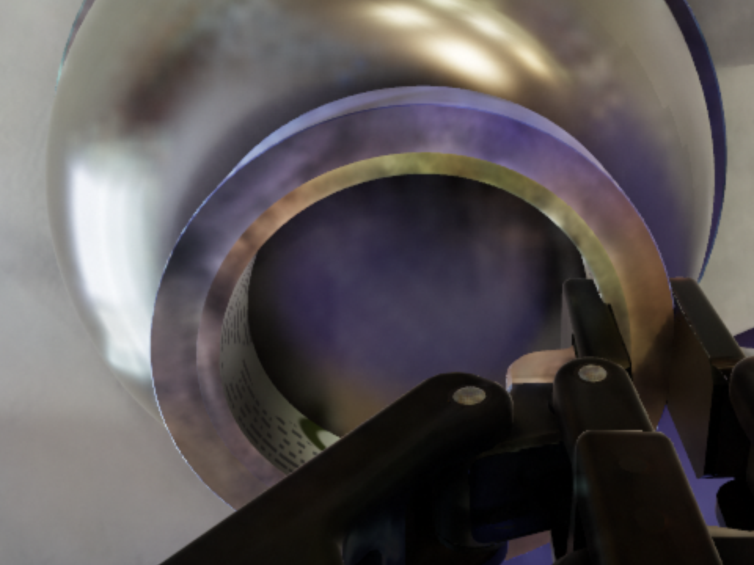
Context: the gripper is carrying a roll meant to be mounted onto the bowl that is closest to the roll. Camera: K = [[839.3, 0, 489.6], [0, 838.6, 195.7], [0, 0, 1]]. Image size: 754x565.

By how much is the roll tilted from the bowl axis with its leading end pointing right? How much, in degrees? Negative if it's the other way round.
0

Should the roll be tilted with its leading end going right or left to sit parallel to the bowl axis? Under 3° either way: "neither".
neither

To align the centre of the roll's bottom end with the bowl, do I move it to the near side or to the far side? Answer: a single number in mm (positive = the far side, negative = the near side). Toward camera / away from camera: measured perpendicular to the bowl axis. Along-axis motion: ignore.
-4.1

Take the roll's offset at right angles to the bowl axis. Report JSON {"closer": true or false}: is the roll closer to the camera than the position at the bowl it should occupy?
{"closer": false}
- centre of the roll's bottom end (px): (419, 310)
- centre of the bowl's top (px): (363, 277)
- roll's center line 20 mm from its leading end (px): (413, 354)
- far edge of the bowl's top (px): (326, 458)
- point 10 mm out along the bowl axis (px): (357, 296)
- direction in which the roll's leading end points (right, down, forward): [-0.02, -0.28, 0.96]
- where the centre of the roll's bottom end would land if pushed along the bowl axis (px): (419, 307)
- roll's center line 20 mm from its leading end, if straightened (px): (414, 354)
